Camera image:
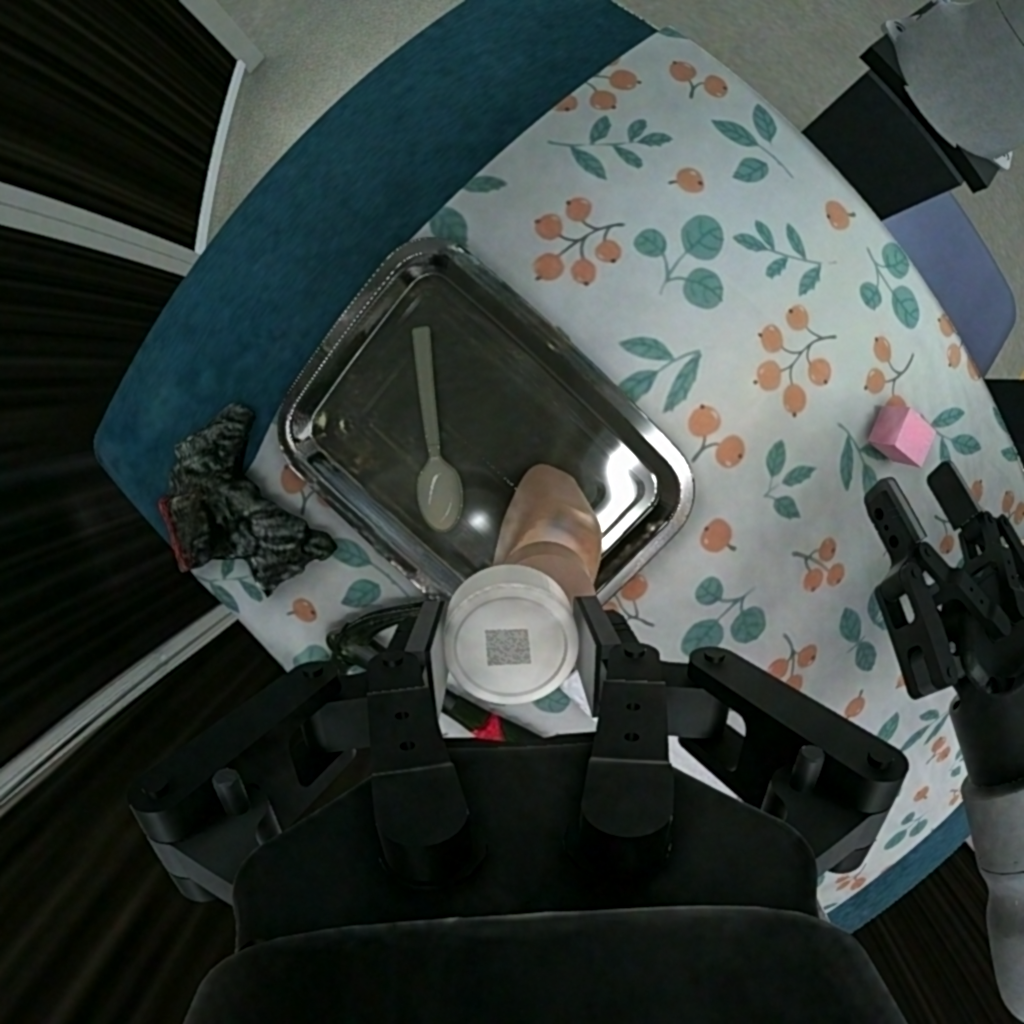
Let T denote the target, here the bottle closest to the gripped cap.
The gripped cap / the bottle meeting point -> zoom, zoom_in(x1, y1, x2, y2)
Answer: zoom_in(410, 470, 670, 730)
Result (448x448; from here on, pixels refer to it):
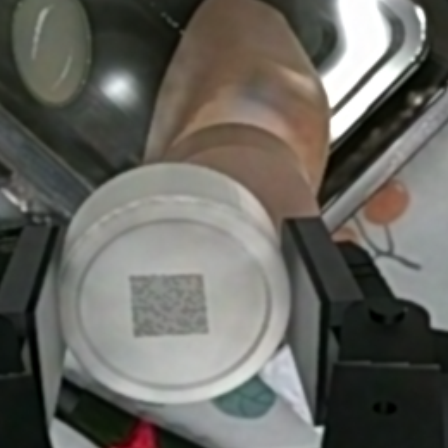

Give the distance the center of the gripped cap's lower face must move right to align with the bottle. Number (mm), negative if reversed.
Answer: 13

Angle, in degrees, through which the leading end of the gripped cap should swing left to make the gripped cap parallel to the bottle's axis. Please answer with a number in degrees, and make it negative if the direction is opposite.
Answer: -4

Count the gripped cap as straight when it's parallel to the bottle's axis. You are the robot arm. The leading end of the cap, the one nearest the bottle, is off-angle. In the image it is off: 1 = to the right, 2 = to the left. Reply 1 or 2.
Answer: 2
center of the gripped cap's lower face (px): [171, 265]
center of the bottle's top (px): [234, 229]
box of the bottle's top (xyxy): [147, 146, 320, 306]
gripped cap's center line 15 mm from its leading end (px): [173, 301]
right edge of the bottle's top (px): [321, 228]
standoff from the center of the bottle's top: 19 mm
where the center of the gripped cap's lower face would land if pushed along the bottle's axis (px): [174, 228]
